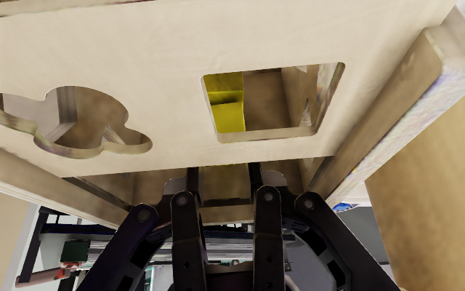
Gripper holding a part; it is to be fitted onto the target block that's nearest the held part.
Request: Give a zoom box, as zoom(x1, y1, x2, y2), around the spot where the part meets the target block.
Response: zoom(160, 70, 260, 170)
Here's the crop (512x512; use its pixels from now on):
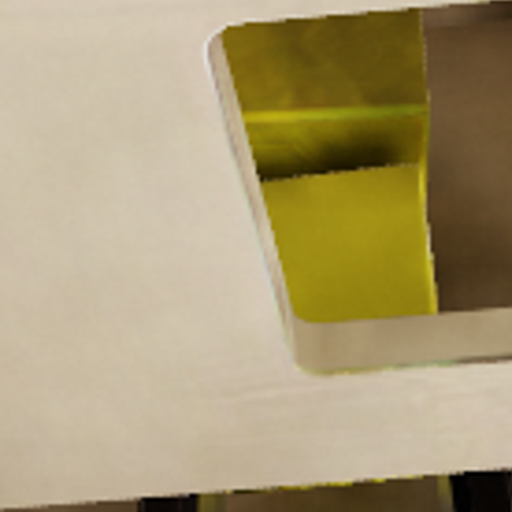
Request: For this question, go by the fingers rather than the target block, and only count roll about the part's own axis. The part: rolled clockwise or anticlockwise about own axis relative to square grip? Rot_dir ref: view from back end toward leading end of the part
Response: anticlockwise
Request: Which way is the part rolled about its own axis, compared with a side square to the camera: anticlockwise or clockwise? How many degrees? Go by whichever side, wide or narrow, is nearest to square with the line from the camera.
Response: 7° anticlockwise
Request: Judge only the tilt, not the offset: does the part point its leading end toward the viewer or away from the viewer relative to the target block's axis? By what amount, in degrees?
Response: 1° away
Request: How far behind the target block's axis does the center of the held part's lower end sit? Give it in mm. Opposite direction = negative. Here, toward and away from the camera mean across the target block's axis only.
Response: 4
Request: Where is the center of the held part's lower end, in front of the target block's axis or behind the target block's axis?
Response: behind
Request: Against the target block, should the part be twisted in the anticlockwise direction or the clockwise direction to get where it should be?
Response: clockwise
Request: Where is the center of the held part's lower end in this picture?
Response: (315, 243)
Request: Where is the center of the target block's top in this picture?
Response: (315, 189)
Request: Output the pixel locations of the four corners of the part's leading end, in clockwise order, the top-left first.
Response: (176, 189), (419, 159), (436, 290), (228, 314)
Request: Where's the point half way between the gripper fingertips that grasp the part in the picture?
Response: (324, 374)
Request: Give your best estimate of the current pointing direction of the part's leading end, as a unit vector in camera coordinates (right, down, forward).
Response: [-0.06, -0.88, 0.48]
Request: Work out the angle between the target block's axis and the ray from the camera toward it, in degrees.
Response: 53
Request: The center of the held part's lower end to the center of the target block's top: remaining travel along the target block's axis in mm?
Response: 6 mm
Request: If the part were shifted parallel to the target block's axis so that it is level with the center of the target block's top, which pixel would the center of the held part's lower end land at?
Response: (314, 208)
